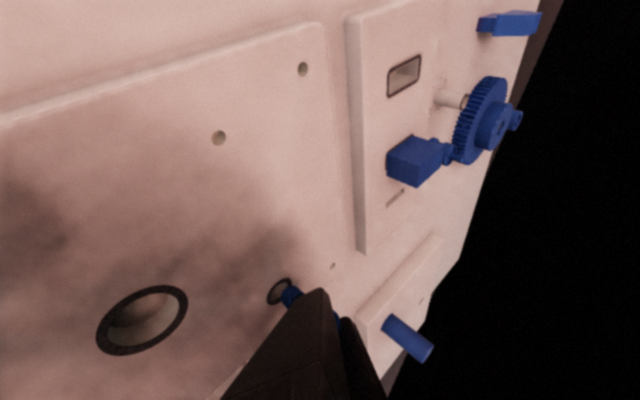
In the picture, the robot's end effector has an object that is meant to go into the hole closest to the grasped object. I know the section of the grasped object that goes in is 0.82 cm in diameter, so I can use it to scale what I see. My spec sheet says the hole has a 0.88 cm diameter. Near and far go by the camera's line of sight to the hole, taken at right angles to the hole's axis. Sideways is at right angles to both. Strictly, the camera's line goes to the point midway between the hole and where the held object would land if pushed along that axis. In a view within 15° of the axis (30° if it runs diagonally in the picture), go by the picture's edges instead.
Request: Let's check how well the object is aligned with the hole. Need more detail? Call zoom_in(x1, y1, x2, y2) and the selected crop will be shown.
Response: zoom_in(230, 240, 330, 340)
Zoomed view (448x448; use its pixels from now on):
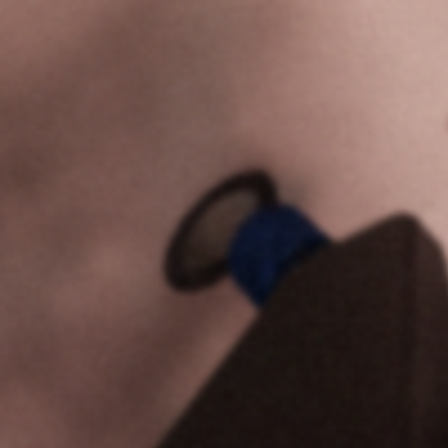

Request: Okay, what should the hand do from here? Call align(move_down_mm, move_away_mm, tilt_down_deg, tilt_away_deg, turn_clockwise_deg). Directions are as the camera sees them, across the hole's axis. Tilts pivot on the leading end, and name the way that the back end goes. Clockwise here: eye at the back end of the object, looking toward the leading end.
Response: align(1.8, 0.0, -2, 27, 0)

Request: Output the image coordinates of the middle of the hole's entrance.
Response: [222, 232]

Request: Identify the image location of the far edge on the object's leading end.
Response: [297, 275]

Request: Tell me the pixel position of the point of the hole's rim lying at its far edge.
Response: [241, 250]

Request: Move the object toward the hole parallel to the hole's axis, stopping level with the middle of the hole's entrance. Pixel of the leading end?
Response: [237, 216]

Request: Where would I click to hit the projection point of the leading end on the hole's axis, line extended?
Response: [254, 263]
